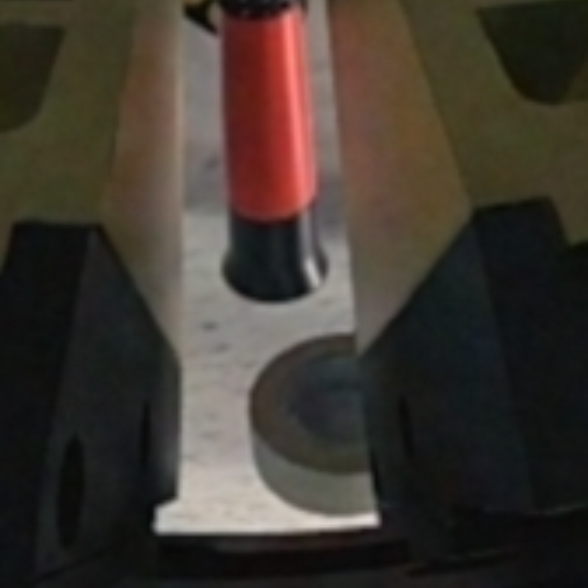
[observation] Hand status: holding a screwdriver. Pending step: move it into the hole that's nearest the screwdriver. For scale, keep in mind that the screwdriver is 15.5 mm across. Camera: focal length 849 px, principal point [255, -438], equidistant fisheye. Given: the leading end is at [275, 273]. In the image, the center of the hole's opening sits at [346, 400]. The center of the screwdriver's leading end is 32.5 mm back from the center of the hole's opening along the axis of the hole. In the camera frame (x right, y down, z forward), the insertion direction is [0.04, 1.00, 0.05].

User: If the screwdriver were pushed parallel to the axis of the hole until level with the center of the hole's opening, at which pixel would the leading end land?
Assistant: [281, 380]
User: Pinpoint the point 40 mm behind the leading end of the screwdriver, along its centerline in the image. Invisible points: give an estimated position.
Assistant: [261, 60]
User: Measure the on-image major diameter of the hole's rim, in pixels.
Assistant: 121 px
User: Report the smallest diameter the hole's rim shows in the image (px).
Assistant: 88 px
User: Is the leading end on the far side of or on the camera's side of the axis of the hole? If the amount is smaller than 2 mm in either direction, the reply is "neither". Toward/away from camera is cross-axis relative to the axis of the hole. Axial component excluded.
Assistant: Far side
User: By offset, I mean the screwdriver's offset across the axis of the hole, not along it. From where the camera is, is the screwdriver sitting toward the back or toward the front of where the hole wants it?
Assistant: back
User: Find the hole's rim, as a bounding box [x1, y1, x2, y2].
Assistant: [285, 357, 406, 446]
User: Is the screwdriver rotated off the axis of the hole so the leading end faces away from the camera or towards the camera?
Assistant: Towards
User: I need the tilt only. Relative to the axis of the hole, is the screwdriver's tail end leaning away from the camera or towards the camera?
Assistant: Away
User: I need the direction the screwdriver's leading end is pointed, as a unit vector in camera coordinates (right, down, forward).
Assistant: [0.05, 1.00, -0.02]
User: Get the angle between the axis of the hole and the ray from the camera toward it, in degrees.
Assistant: 30 degrees
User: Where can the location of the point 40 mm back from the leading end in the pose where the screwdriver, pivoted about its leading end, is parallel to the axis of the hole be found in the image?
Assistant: [264, 73]
